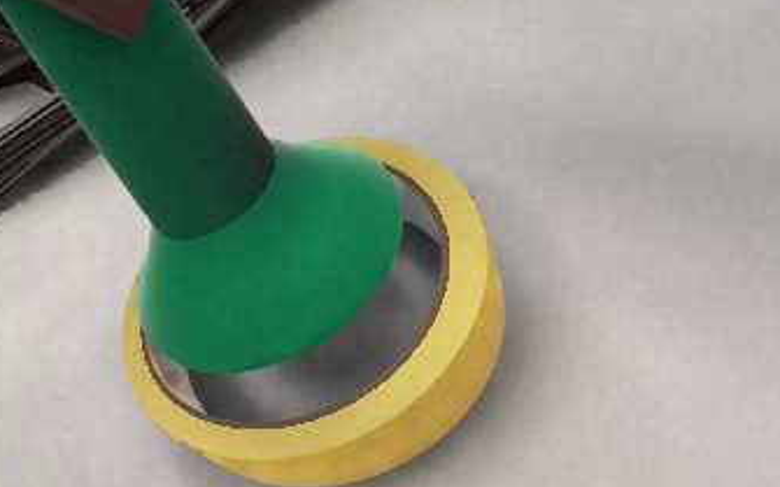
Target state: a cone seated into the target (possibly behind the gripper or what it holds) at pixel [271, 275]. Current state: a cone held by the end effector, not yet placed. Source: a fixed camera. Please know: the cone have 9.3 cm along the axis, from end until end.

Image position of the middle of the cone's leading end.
[255, 251]
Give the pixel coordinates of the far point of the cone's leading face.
[207, 191]
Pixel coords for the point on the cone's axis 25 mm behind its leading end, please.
[206, 183]
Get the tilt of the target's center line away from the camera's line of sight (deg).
44
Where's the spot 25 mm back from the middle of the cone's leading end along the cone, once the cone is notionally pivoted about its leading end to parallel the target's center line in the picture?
[205, 187]
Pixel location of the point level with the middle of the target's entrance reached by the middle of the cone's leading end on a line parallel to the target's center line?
[266, 264]
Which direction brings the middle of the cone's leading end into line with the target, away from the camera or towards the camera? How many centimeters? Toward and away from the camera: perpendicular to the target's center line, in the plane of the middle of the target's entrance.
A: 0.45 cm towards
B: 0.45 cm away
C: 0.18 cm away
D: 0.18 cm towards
A
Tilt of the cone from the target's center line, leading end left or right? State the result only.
left
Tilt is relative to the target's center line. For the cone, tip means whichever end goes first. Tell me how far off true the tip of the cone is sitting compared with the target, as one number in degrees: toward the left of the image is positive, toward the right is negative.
2°
